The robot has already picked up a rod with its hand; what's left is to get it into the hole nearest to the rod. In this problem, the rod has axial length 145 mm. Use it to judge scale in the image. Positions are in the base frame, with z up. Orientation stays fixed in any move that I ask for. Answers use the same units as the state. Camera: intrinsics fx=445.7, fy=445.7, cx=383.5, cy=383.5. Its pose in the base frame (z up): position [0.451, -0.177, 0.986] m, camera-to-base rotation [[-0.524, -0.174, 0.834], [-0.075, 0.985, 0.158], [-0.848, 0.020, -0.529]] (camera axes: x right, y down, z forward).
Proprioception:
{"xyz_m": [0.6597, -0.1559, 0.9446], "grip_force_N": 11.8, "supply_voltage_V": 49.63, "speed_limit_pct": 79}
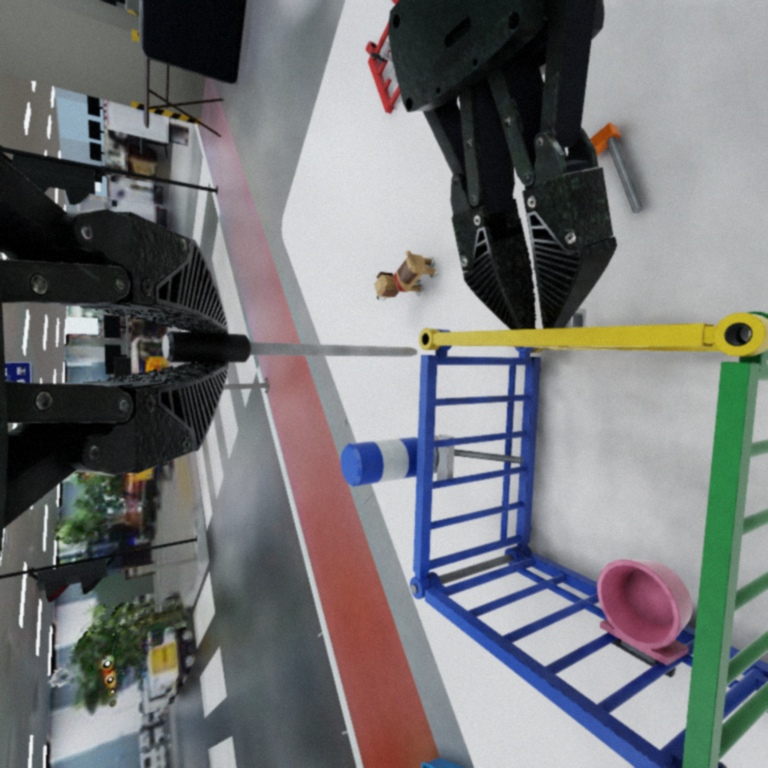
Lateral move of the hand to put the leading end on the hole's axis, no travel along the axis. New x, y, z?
[0.6621, -0.1641, 0.9446]

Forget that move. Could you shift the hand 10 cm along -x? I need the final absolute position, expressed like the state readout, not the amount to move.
[0.5597, -0.1559, 0.9446]

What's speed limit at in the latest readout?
79%
